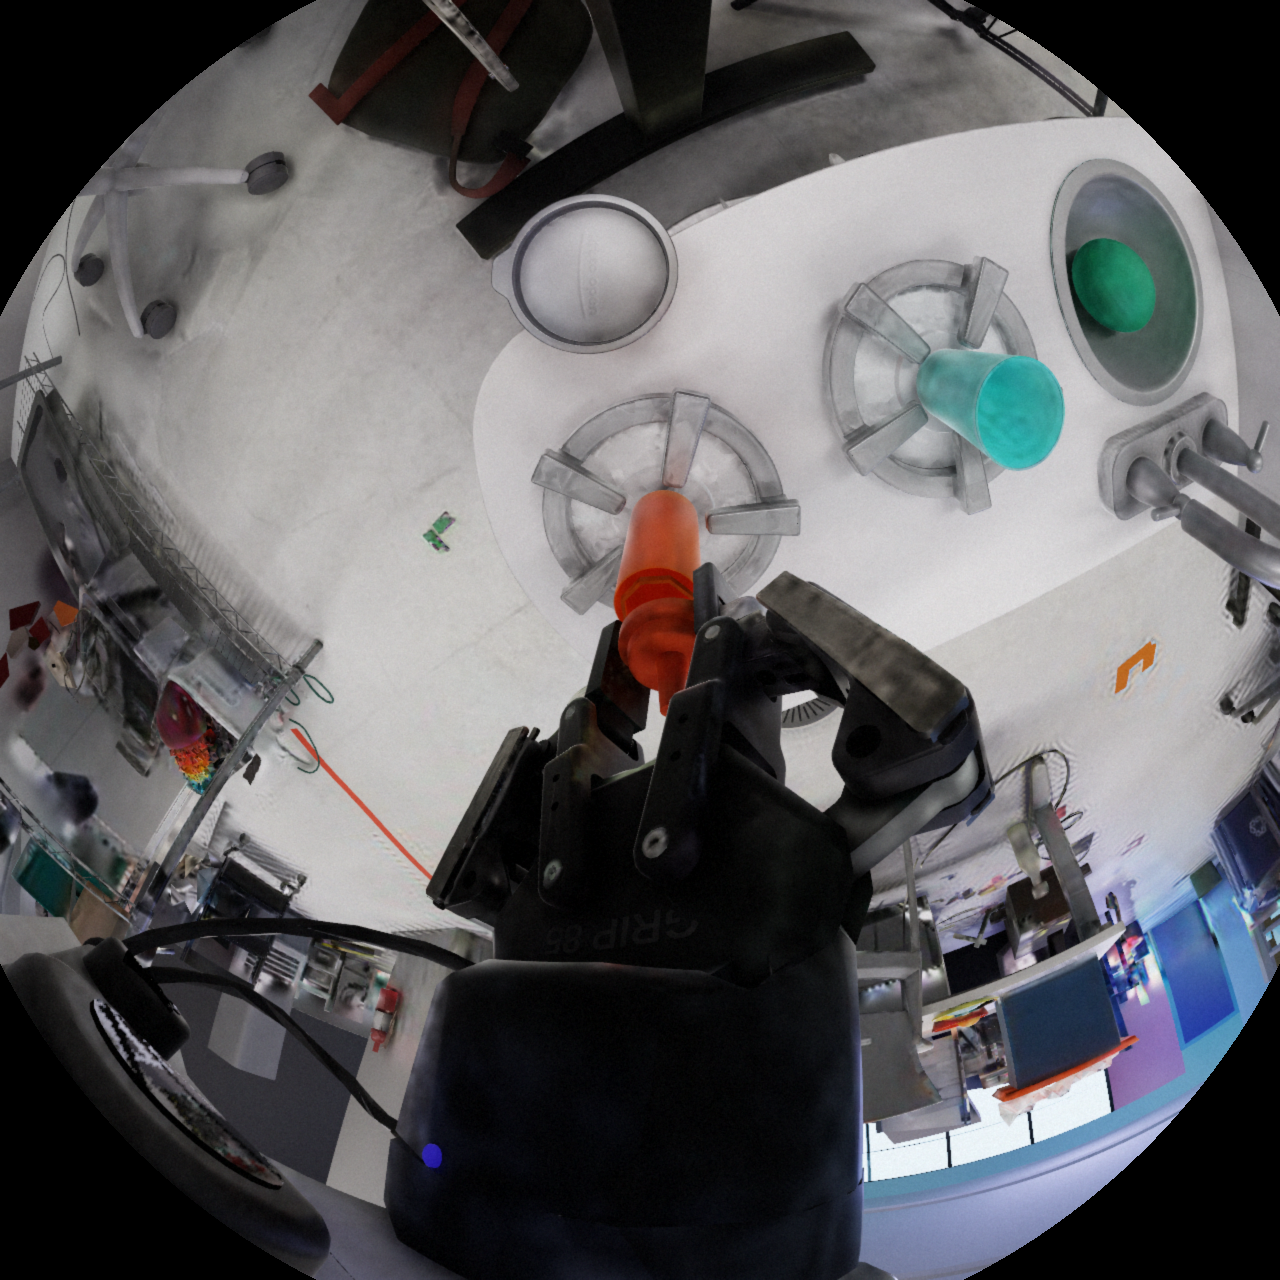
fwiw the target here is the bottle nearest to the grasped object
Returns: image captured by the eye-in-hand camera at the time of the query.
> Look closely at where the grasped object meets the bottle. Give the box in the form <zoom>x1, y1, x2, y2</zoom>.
<zoom>540, 540, 760, 760</zoom>
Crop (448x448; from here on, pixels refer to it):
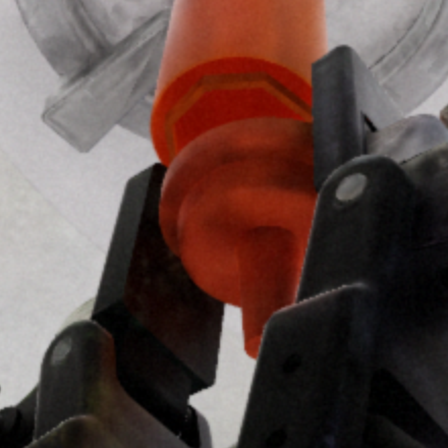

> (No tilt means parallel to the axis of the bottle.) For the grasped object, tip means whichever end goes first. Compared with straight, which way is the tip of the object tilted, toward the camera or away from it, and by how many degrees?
Toward the camera, 3.6°

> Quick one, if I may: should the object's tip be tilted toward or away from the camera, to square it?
Away

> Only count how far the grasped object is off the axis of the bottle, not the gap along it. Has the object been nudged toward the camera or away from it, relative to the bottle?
Toward it

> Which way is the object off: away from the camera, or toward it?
toward
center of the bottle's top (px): (240, 145)
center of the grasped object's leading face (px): (269, 201)
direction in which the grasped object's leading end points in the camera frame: [0.06, -0.65, 0.76]
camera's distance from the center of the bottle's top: 19.0 cm
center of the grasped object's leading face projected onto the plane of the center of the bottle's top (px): (271, 113)
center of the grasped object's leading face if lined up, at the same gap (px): (235, 236)
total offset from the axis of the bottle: 9 mm
